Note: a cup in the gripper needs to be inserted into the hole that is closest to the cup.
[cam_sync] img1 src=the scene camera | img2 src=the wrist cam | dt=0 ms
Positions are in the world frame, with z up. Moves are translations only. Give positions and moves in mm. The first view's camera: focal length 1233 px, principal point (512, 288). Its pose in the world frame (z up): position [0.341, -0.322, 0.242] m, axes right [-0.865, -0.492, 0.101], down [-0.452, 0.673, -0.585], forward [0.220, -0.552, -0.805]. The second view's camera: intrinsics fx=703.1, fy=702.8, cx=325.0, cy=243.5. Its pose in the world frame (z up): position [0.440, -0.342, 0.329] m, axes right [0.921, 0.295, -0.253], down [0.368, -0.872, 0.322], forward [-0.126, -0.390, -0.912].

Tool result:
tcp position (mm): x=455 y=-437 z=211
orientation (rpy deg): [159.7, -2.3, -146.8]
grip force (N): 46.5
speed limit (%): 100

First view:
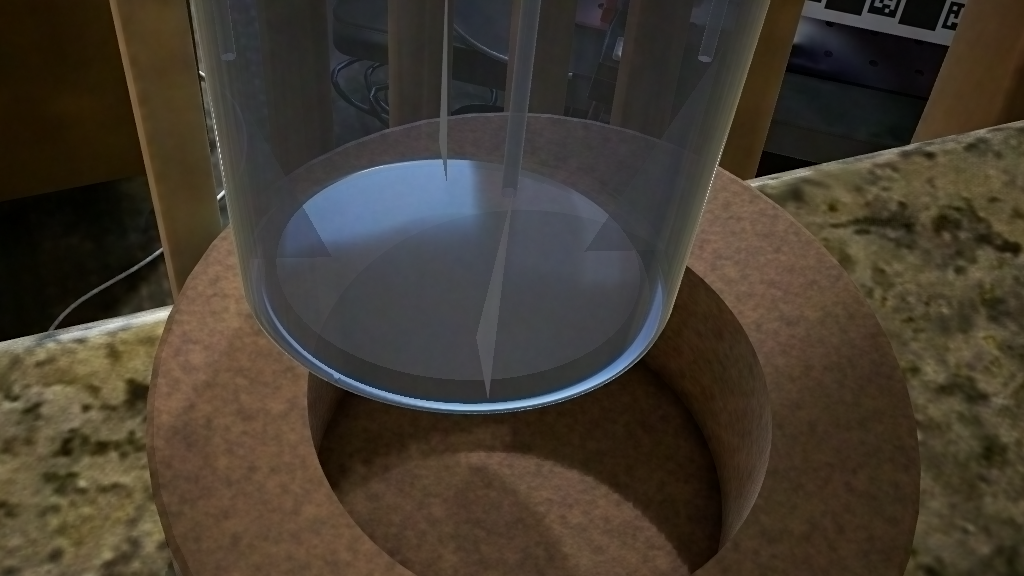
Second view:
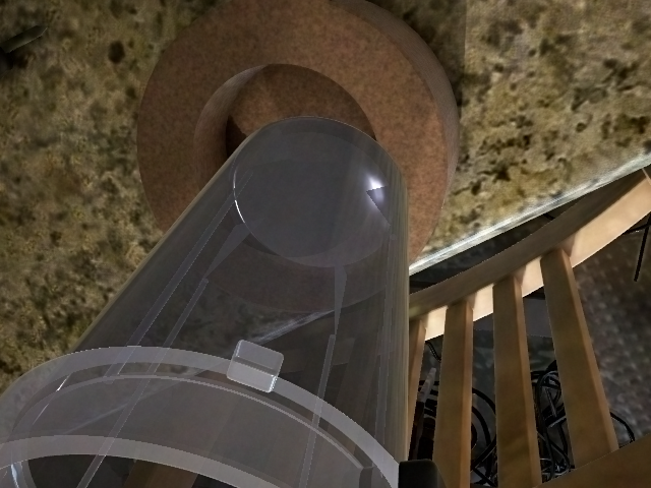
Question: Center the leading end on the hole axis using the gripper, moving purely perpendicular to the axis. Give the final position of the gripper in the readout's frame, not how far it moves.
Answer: x=435 y=-434 z=211
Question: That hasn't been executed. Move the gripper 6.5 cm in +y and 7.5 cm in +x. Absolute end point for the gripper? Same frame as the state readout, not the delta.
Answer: x=530 y=-372 z=211
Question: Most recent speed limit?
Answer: 100%
